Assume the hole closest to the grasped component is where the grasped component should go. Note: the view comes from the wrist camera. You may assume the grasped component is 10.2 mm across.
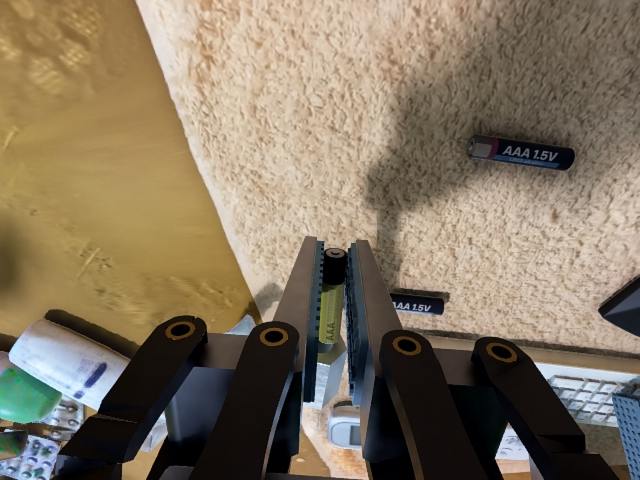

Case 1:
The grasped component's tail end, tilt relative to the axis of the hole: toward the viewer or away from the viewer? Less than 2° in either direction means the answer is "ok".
Away
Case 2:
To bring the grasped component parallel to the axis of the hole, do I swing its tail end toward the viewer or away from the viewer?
Toward
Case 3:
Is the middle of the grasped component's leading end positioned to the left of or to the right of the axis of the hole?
Right
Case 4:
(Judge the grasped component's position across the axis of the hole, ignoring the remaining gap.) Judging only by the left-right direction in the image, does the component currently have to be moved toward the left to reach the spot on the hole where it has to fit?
Yes
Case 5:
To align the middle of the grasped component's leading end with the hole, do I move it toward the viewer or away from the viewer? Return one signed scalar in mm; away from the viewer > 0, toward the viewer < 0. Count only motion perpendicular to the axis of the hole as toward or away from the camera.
-2
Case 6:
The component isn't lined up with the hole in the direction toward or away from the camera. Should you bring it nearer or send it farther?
Nearer
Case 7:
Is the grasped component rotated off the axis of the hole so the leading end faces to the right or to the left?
Right
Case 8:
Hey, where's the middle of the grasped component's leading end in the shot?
x=328, y=336
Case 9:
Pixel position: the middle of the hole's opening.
x=320, y=342
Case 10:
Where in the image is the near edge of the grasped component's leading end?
x=326, y=344
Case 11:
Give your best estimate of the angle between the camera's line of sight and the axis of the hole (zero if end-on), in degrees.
41°
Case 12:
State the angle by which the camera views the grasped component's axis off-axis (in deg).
48°
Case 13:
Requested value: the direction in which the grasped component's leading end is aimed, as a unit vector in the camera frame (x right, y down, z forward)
[-0.06, 0.89, 0.46]
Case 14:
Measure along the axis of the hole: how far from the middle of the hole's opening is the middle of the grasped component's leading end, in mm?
2 mm
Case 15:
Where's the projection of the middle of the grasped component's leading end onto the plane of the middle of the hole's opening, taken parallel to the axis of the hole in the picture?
x=327, y=340
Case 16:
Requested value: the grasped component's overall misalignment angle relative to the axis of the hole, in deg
7°
